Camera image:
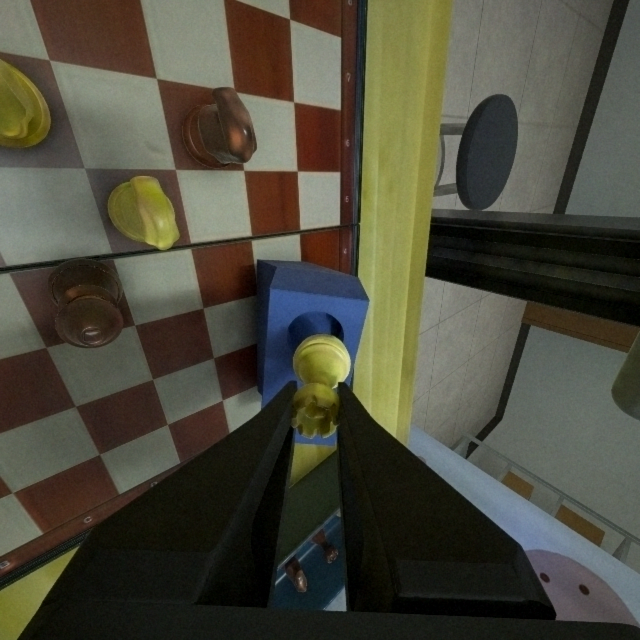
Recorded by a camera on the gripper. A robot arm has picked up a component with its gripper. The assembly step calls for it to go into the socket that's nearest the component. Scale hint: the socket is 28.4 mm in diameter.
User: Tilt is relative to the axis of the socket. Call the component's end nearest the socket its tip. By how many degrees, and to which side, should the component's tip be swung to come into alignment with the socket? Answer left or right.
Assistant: 6 degrees, left

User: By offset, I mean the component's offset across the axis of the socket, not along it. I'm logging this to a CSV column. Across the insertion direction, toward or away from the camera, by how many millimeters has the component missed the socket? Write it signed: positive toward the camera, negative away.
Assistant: -3

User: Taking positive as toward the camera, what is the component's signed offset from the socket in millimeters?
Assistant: -3 mm

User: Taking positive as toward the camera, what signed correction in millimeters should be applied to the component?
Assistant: +3 mm

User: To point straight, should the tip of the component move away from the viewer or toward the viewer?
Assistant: toward

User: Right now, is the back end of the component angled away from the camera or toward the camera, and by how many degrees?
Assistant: Toward the camera, 4 degrees

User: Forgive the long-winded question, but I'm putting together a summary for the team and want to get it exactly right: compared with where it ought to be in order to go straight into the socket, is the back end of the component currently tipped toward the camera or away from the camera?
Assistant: Toward

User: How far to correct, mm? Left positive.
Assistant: 3 mm

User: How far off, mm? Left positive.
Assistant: -3 mm

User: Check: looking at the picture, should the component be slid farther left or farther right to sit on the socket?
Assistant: Farther left
